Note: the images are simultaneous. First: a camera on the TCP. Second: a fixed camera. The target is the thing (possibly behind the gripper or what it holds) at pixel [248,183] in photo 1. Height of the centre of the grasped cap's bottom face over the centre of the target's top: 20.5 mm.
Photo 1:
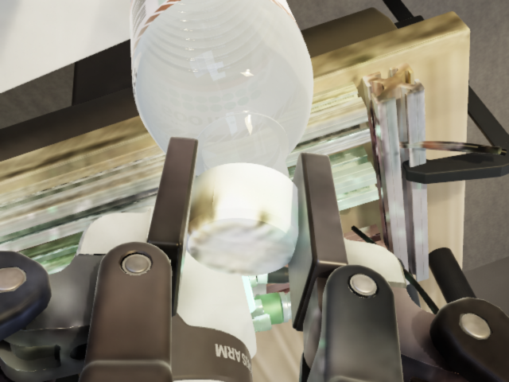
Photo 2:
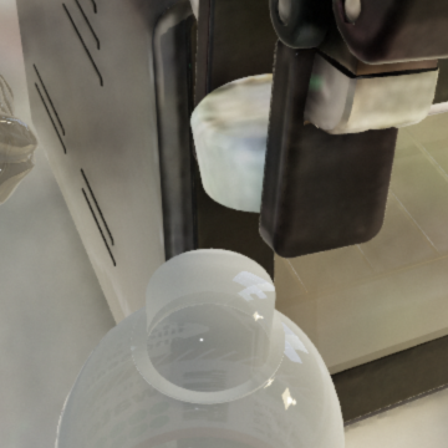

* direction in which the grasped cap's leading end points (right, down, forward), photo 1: [0.04, -0.78, 0.62]
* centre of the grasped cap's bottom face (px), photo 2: (275, 170)
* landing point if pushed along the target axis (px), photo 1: (231, 144)
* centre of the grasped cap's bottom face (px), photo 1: (244, 200)
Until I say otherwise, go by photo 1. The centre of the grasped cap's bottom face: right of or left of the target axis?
left
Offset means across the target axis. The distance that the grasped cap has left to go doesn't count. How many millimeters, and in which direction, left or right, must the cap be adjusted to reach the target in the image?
2 mm, right
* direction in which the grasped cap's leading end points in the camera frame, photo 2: [0.05, 0.82, 0.57]
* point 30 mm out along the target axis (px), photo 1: (269, 266)
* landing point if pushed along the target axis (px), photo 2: (267, 249)
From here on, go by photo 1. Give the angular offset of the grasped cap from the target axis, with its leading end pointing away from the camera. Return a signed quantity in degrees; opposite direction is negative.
-3
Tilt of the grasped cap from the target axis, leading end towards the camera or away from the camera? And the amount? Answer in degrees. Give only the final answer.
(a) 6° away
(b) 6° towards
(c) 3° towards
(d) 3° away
c
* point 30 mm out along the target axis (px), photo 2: (217, 171)
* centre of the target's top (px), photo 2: (211, 293)
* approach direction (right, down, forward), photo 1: [-0.18, -0.71, 0.68]
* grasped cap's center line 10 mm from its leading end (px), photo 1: (242, 234)
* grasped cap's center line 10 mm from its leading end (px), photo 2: (269, 123)
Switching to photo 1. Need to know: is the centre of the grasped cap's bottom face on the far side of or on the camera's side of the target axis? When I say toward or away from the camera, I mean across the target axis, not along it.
camera's side
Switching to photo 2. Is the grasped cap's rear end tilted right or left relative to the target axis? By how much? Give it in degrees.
left, 11°
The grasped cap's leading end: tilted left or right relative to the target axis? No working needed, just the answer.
right
